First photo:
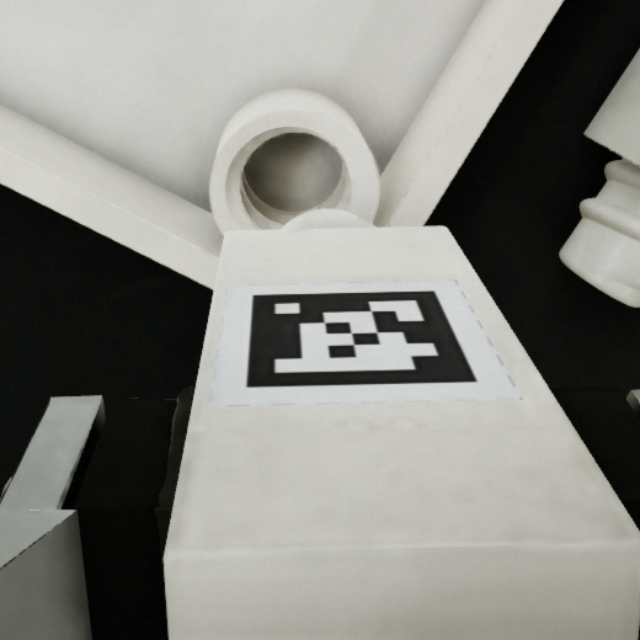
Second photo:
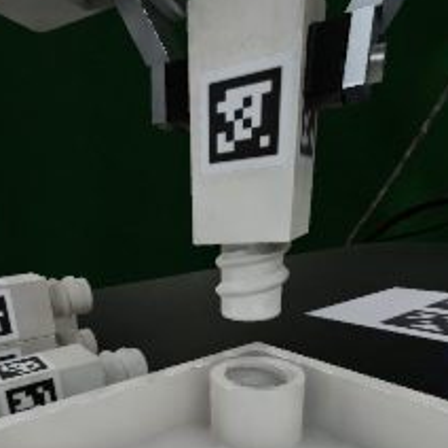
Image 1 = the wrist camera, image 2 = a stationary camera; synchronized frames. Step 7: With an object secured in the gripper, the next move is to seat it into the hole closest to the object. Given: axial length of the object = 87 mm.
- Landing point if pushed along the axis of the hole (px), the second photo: (249, 364)

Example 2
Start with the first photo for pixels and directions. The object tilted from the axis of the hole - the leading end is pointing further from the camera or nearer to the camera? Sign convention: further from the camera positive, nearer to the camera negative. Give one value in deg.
0

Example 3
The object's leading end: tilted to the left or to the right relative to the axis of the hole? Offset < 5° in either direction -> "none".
none

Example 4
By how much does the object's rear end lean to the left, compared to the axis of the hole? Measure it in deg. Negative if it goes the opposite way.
0
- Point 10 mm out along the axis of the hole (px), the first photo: (291, 203)

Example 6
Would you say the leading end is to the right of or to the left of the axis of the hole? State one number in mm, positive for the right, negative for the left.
+4.4
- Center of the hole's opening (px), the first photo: (290, 188)
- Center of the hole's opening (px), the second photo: (257, 373)
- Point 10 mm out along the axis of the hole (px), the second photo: (258, 346)
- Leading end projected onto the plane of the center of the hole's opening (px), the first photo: (319, 227)
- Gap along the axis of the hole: 18.9 mm
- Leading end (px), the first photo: (325, 263)
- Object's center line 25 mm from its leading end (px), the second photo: (252, 240)
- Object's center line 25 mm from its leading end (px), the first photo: (336, 328)
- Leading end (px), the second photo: (250, 314)

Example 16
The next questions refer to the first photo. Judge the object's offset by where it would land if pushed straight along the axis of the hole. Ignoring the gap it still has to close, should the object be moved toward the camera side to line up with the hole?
Yes

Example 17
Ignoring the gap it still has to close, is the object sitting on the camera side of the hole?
No

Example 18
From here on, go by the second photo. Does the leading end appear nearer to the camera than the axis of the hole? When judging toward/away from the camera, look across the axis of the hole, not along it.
No
